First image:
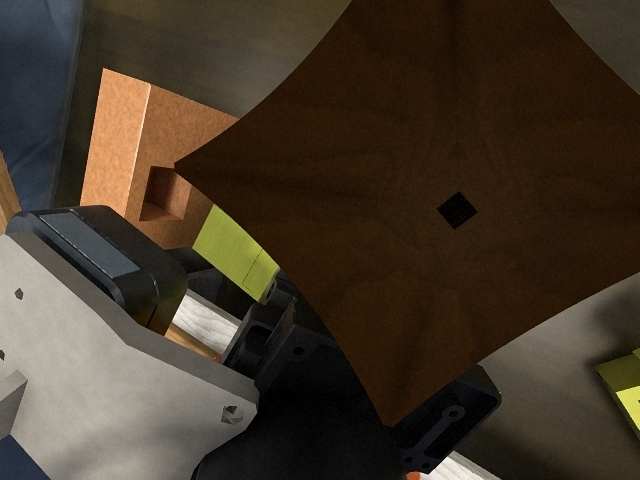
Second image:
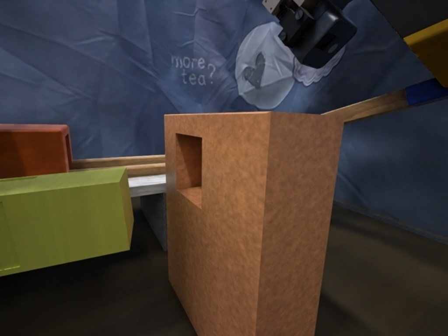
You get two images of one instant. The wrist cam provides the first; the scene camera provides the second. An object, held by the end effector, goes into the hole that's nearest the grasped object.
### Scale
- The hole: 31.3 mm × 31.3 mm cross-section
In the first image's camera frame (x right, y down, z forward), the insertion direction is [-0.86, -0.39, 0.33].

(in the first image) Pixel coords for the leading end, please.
(219, 224)

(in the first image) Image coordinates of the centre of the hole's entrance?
(168, 195)

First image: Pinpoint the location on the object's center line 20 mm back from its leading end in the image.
(243, 243)

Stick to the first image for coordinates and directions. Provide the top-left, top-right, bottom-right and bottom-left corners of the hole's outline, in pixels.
(150, 165), (195, 171), (183, 219), (138, 221)

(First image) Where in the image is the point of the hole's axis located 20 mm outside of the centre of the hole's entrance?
(194, 207)

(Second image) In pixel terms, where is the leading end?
(127, 204)

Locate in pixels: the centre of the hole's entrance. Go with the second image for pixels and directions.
(187, 167)

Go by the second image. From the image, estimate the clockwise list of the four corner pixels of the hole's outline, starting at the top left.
(175, 132), (202, 137), (201, 209), (176, 189)

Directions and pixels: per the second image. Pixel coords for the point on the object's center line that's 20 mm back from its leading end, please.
(78, 211)

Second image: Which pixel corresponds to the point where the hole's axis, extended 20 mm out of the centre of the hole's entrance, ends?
(144, 171)

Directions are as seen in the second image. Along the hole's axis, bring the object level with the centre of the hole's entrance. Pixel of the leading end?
(181, 195)

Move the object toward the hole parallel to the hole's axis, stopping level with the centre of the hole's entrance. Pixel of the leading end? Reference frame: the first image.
(187, 208)

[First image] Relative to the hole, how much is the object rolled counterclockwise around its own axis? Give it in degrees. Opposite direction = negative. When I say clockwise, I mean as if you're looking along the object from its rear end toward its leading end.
1

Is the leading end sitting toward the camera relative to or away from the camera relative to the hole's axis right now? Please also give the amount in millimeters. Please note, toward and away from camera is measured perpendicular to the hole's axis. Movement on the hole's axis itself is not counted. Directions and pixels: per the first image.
18.5 mm away

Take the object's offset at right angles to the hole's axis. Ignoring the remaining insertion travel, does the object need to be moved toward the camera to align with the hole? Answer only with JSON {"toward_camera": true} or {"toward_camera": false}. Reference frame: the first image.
{"toward_camera": true}

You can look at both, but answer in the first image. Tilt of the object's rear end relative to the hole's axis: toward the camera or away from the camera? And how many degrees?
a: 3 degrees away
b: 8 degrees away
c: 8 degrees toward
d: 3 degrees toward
b

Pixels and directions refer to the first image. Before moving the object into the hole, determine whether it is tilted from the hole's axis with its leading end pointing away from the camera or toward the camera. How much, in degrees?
8 degrees toward

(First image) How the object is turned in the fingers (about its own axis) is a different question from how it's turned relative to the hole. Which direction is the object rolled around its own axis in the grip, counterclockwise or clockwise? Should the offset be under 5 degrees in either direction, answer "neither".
neither

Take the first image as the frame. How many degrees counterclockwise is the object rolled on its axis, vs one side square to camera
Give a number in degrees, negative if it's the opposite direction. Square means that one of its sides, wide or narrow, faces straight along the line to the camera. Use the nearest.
27

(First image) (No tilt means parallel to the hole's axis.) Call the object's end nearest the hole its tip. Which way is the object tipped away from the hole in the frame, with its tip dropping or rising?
rising

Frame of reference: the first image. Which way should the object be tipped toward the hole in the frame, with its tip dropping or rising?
dropping
